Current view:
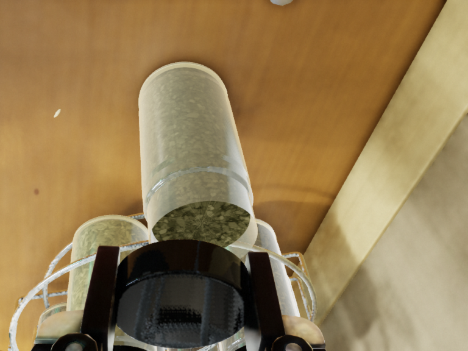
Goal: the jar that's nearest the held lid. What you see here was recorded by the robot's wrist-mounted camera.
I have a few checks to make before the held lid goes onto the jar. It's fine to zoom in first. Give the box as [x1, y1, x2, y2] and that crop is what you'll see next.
[60, 121, 290, 351]
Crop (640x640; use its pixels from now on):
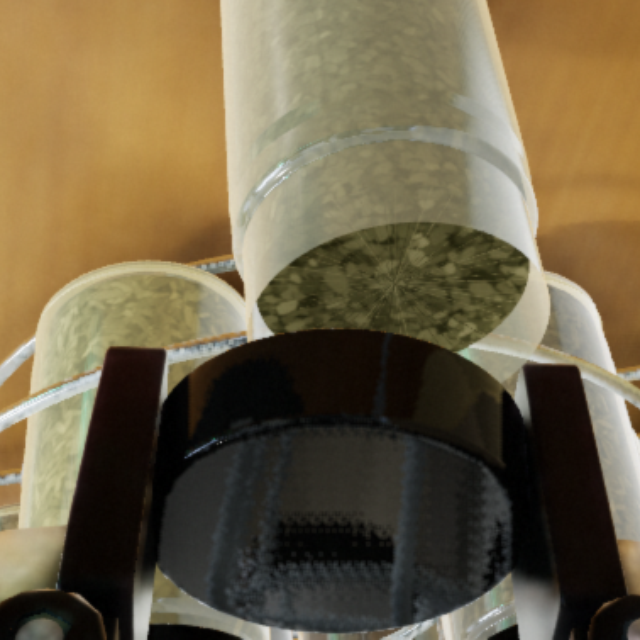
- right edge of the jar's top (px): (531, 264)
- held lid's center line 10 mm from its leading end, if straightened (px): (348, 518)

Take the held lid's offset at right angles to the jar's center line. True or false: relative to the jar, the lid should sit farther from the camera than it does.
False
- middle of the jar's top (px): (394, 283)
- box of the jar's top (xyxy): [256, 186, 528, 368]

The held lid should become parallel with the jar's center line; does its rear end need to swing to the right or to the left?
right

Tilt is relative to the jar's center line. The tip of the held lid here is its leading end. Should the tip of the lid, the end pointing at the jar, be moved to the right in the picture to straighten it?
No
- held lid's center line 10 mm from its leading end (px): (339, 518)
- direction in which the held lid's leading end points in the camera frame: [-0.05, -0.68, 0.73]
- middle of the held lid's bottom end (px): (341, 446)
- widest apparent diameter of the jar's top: 276 px
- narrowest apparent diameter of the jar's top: 181 px
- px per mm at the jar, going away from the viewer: 4.9
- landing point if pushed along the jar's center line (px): (326, 301)
